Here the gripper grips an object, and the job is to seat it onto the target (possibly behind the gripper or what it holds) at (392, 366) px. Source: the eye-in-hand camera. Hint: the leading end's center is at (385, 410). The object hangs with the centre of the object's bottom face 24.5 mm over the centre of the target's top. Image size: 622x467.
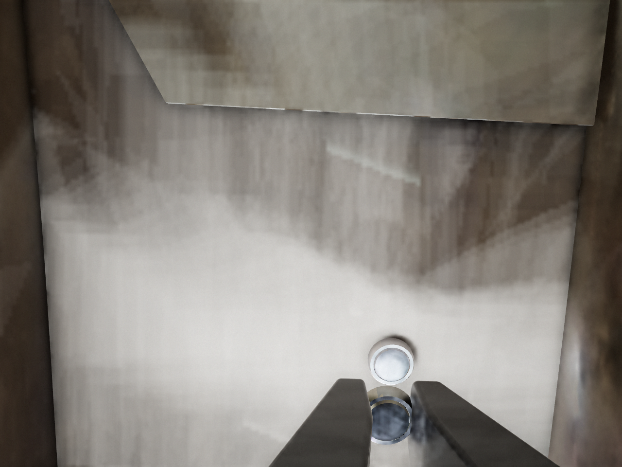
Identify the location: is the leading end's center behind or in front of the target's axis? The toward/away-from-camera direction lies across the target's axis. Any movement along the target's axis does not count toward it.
In front
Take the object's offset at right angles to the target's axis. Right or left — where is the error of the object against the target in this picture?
Left
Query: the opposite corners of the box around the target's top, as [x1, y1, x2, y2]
[369, 345, 414, 387]
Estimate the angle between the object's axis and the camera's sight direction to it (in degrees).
30.9°
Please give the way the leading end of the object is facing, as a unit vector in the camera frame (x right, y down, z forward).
[0.00, -0.28, 0.96]
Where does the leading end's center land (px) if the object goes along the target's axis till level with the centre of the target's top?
(372, 346)
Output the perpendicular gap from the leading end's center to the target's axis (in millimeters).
6 mm
